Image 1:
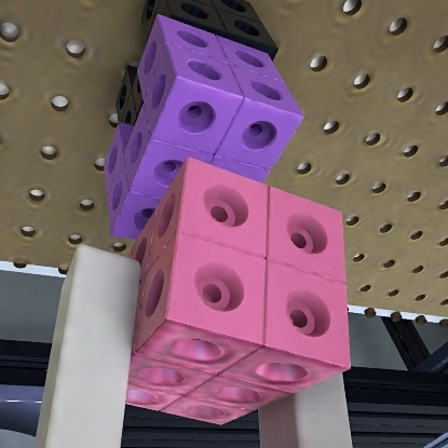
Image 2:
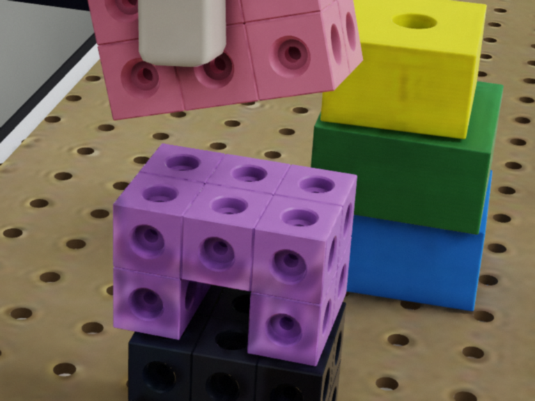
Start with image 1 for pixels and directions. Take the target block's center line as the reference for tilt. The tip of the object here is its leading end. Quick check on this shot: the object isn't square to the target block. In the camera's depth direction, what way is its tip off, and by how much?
Toward the camera, 8°
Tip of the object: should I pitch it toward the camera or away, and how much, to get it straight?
Away, 8°
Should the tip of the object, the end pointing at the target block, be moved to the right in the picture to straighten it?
No
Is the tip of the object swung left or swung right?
It's swung right.
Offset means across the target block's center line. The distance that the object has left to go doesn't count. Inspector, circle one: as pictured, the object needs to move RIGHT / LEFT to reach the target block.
Right
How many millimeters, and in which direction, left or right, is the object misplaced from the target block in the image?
2 mm, left
